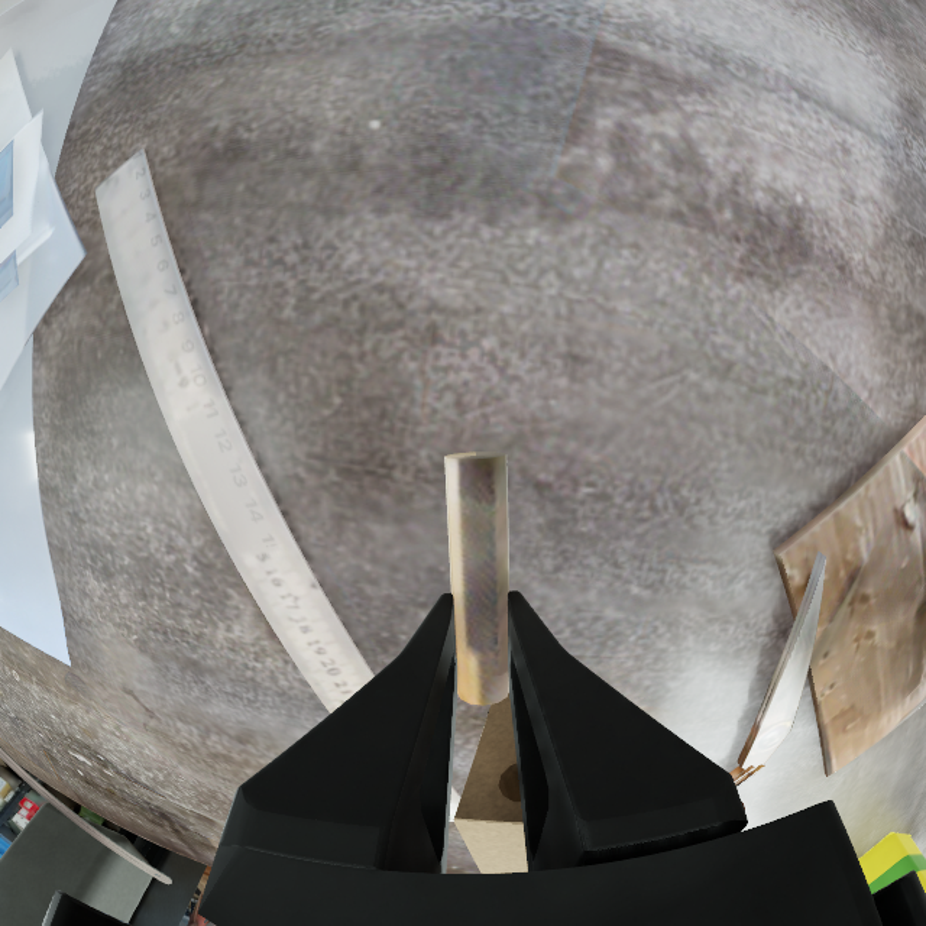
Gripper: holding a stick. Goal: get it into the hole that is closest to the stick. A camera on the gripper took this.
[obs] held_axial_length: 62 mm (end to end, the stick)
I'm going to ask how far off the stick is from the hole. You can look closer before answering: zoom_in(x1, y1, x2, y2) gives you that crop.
zoom_in(270, 520, 660, 910)
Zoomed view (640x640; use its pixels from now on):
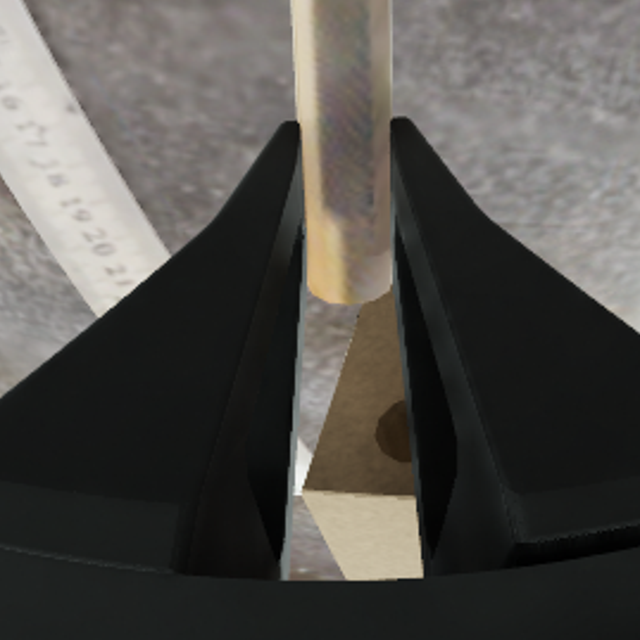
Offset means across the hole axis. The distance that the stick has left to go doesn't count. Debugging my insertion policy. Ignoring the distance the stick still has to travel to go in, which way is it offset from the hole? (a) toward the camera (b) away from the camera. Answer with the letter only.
b
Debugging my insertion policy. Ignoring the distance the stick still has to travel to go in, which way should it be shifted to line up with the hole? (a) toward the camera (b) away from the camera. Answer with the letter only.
a
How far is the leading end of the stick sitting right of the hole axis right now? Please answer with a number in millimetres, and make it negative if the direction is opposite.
-5
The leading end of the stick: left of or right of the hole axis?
Left
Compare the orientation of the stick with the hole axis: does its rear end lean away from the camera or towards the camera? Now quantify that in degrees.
Away, 5°
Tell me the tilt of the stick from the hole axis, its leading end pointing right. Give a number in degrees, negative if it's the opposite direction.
-11
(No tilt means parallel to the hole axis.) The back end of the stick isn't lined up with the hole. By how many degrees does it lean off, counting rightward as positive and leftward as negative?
+11°
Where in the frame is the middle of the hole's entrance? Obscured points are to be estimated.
(421, 427)
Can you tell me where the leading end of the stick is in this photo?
(350, 280)
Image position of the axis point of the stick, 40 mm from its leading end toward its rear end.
(341, 48)
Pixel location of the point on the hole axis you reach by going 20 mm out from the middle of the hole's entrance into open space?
(402, 358)
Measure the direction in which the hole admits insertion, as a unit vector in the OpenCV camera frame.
[0.23, 0.95, 0.22]
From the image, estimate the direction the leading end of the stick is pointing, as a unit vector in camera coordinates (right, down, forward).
[0.05, 0.99, 0.13]
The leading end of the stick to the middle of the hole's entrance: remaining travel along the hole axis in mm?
32 mm
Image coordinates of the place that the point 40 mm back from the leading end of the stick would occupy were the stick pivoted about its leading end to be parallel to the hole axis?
(287, 66)
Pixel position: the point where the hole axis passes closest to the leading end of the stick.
(388, 307)
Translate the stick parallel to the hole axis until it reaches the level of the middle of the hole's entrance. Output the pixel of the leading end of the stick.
(387, 400)
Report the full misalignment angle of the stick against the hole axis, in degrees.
12°
